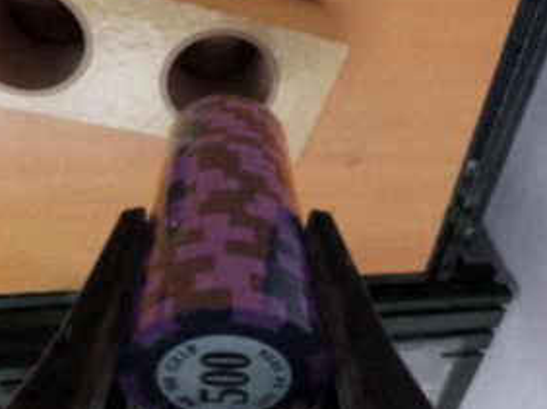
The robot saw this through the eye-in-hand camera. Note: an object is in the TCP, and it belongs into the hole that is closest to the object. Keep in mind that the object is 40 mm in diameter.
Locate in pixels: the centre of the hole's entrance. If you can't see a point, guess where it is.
(220, 83)

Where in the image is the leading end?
(226, 145)

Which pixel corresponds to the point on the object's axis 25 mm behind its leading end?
(226, 202)

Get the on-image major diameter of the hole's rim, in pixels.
107

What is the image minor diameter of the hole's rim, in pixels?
91

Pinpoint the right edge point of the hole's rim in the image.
(272, 76)

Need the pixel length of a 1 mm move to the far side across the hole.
2.1

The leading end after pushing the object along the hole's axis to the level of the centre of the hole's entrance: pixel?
(219, 87)

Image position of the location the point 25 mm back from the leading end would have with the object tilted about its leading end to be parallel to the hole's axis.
(234, 203)

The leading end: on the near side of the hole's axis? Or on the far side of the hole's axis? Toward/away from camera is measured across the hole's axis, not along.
Far side

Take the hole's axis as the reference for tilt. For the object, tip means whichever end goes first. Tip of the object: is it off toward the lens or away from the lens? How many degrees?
Away from the lens, 2°

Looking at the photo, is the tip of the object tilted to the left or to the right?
To the right.

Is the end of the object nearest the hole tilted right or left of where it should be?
right

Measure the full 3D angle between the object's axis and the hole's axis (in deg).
6
